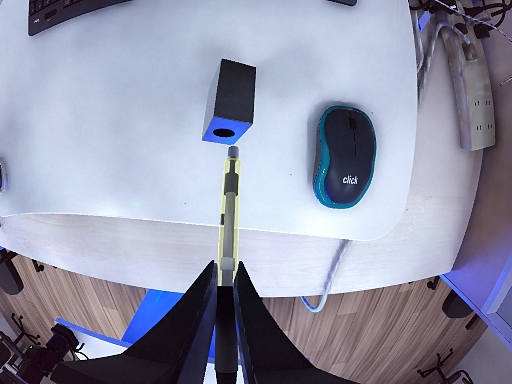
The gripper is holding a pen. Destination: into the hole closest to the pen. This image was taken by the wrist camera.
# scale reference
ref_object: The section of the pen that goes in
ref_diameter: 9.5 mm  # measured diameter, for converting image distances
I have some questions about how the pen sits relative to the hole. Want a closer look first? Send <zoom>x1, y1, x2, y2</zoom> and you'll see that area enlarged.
<zoom>200, 90, 300, 190</zoom>
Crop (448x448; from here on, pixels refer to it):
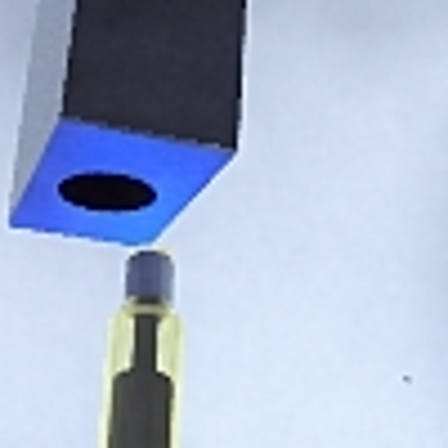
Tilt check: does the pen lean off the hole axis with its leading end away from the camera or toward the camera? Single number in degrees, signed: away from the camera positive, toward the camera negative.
18.1
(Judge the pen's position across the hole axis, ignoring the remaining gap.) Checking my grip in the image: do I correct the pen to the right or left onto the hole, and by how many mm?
Left, 7 mm
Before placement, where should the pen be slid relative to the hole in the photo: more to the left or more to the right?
It should be slid more to the left.
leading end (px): (151, 256)
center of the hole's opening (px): (107, 193)
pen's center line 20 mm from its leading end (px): (142, 385)
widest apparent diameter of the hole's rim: 100 px
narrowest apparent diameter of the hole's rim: 40 px
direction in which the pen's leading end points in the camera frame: [0.00, -0.89, 0.45]
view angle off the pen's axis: 51.9°
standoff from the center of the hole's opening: 9 mm
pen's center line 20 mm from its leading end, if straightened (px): (141, 403)
